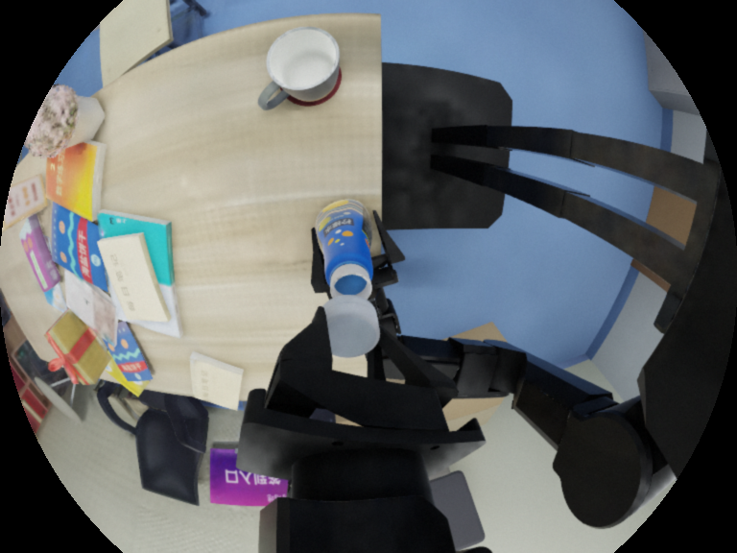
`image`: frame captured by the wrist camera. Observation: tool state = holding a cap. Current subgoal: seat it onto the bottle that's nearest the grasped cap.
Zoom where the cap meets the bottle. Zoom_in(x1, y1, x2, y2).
zoom_in(280, 250, 380, 350)
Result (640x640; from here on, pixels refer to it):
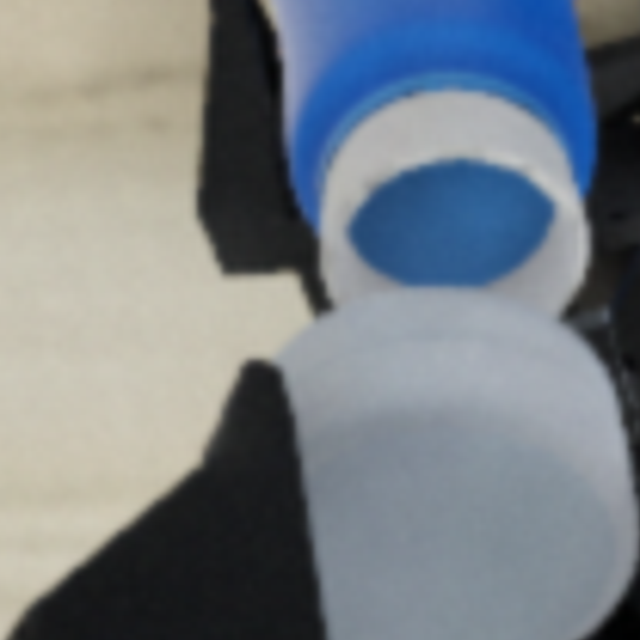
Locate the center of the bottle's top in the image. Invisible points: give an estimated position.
(456, 259)
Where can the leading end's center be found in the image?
(432, 436)
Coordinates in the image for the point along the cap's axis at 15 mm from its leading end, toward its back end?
(439, 528)
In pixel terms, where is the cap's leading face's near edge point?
(413, 283)
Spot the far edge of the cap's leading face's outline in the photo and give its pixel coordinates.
(449, 568)
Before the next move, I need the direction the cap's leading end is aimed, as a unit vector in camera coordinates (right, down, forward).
[-0.11, -0.50, 0.86]
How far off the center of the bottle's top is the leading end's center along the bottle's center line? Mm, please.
39.4 mm
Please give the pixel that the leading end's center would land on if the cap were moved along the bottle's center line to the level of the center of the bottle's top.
(415, 247)
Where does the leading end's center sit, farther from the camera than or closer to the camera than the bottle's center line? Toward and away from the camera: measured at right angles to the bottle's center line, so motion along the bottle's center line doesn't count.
closer
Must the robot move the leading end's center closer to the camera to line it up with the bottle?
no
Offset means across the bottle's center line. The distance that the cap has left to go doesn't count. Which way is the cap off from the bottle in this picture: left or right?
left
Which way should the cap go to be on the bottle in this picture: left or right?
right
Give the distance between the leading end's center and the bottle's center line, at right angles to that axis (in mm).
5.7
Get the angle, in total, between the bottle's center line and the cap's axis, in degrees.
1
